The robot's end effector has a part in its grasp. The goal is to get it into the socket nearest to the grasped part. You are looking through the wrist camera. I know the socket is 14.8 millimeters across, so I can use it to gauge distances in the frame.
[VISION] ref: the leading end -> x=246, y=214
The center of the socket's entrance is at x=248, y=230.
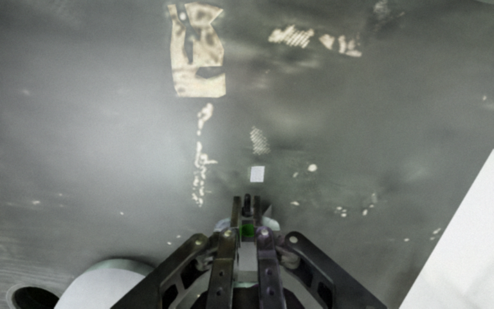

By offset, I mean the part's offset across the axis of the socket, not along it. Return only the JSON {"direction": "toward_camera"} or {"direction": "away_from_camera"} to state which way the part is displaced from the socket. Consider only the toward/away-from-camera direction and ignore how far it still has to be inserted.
{"direction": "away_from_camera"}
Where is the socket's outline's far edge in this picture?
x=248, y=224
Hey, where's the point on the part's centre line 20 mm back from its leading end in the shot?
x=247, y=196
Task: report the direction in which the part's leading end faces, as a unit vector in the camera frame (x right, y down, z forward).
[-0.02, 0.93, 0.37]
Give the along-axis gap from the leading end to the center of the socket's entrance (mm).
15.4 mm
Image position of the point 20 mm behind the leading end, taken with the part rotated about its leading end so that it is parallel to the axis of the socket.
x=246, y=195
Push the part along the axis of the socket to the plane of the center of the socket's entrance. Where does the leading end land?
x=247, y=228
